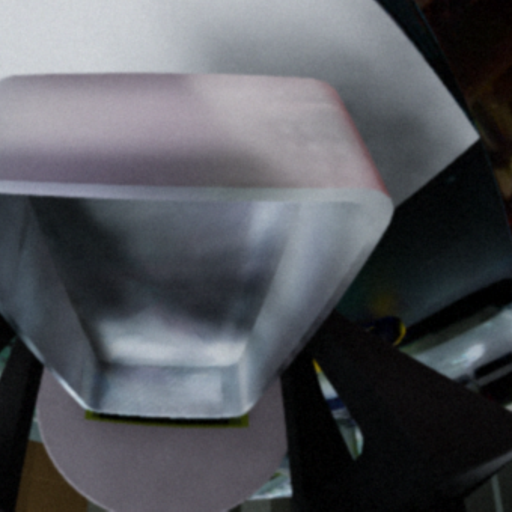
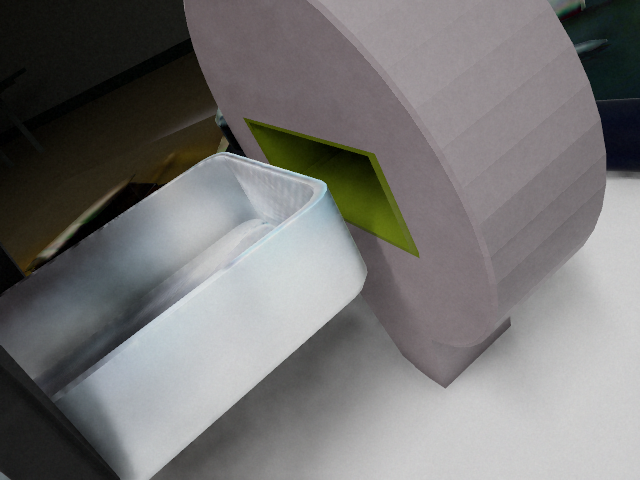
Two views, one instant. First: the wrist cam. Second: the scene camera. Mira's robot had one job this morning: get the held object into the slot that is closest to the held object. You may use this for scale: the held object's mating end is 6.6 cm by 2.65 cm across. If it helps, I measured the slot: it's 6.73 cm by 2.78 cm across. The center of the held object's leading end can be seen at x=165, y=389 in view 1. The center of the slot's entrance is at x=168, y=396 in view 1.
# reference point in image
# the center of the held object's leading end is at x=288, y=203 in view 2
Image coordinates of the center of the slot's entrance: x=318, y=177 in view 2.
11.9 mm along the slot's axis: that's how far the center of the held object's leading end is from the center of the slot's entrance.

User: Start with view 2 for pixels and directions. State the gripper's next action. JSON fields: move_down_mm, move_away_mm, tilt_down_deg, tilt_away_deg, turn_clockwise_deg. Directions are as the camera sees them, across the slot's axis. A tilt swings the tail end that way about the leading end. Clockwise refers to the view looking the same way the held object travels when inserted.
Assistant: {"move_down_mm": -0.9, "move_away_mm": 1.8, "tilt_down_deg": 0, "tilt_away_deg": 4, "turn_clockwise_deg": 0}
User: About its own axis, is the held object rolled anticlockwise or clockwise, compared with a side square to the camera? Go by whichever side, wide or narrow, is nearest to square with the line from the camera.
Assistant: Clockwise
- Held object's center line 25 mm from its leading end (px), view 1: x=165, y=373
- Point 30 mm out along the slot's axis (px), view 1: x=173, y=377
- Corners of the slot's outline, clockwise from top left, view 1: x=99, y=363, x=239, y=371, x=241, y=424, x=92, y=417
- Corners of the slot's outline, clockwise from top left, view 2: x=248, y=122, x=368, y=156, x=411, y=250, x=288, y=190
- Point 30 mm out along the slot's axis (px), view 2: x=233, y=241
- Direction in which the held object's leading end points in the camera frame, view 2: [0.74, -0.60, 0.31]
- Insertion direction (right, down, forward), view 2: [0.76, -0.61, 0.24]
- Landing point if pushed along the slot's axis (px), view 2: x=321, y=178
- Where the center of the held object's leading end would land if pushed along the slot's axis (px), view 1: x=164, y=396
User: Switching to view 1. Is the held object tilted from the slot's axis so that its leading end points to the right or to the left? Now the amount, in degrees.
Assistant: Right, 3°
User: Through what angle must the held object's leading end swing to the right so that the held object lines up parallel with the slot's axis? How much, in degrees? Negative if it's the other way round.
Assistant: -3
